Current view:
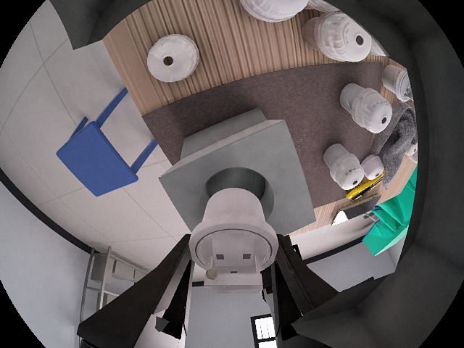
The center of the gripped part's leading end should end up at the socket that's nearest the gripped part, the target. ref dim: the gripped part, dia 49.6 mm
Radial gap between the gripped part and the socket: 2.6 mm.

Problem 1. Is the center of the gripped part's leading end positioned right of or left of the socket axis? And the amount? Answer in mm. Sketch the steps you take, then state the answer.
Leading end at (234, 211), socket at (237, 203)
Gap along the axis ≈ 4.9 mm
Pushed straight in, it lands at (233, 207)
Its miss has a component of 3.4 px left
Scale that way ≈ 1.37 px/mm
Offset = 3.4 / 1.37 = 2.5 mm
Answer: left, 2.5 mm

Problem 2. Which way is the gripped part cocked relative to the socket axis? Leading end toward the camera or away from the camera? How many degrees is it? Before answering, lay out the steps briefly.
Leading end at (234, 211)
50 mm back along its center line: (233, 273)
If it were straight, that would be at (235, 262)
The difference has a component of 12.0 px away from the camera
At about 1.34 px/mm, that's 12.0 / 1.34 = 9.0 mm
Its rear end leans asin(9.0 / 50) = 10° that way, so its leading end points toward the camera
Answer: toward, 10°

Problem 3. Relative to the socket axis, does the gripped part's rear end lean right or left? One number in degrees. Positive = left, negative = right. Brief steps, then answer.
Leading end at (234, 211)
50 mm back along its center line: (233, 273)
If it were straight, that would be at (235, 262)
The difference has a component of 2.7 px left
At about 2.09 px/mm, that's 2.7 / 2.09 = 1.3 mm
Its rear end leans asin(1.3 / 50) = 1° that way, so its leading end points right
Answer: +1

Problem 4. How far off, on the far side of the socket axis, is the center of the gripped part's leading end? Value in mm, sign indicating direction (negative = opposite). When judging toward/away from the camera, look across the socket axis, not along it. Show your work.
Leading end at (234, 211), socket at (237, 203)
Gap along the axis ≈ 4.9 mm
Pushed straight in, it lands at (233, 207)
Its miss has a component of 3.9 px away from the camera
Scale that way ≈ 1.21 px/mm
Offset = 3.9 / 1.21 = 3.2 mm
Answer: +3.2

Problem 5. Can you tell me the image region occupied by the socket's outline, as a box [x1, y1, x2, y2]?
[199, 167, 274, 233]

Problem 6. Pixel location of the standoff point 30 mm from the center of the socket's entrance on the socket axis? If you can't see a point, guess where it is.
(238, 227)

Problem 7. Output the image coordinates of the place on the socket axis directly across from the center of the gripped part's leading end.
(237, 206)
